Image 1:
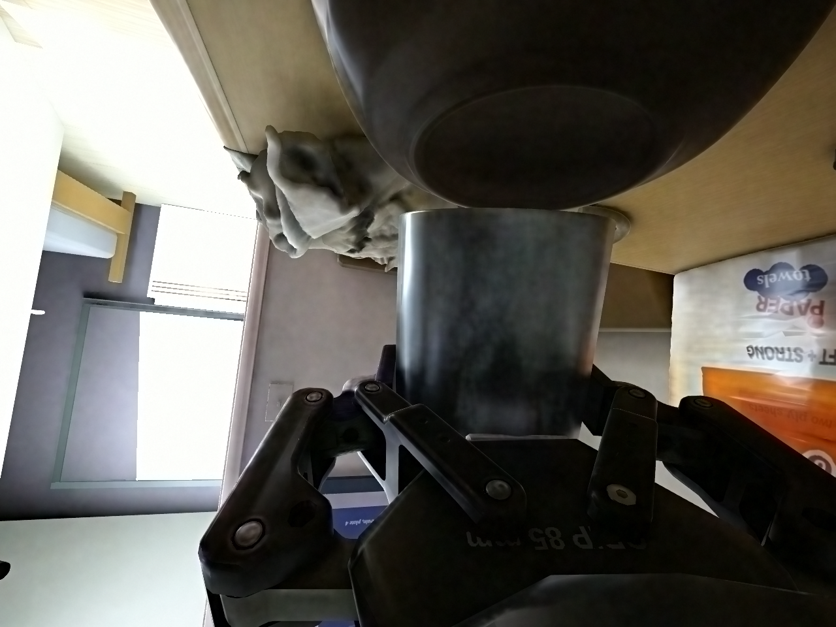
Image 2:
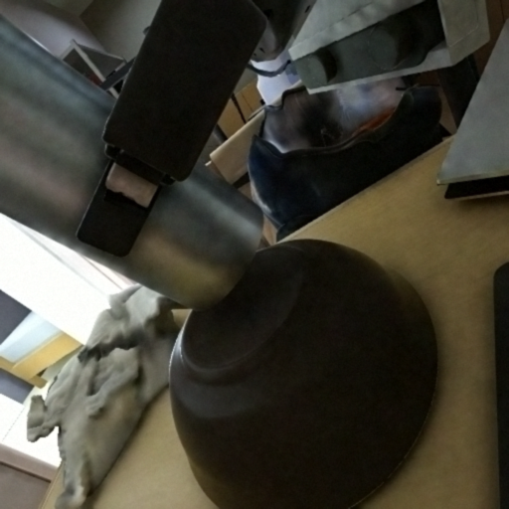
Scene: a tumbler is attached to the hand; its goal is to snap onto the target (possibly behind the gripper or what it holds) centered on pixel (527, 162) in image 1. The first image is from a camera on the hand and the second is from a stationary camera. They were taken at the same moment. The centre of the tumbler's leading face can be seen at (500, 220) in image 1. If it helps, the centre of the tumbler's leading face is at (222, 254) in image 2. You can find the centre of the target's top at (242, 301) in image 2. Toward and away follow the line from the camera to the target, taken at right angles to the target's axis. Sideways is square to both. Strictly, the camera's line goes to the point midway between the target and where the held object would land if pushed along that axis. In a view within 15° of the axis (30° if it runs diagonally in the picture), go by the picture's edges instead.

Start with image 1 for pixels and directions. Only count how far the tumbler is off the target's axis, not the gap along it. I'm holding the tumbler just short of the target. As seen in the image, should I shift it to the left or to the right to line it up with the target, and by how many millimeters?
To the right, 9.3 mm
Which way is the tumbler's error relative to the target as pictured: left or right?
Left
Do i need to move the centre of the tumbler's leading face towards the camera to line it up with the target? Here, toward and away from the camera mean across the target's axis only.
no
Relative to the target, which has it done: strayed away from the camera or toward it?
toward
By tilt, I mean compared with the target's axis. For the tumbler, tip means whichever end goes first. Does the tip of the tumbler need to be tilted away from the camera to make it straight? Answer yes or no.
yes
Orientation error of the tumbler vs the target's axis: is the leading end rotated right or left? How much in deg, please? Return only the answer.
1° right
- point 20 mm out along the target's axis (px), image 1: (524, 207)
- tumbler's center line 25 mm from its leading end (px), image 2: (191, 235)
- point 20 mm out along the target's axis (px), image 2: (224, 282)
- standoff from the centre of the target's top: 30.7 mm
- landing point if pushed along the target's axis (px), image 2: (249, 284)
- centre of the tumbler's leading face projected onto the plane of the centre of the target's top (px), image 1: (505, 147)
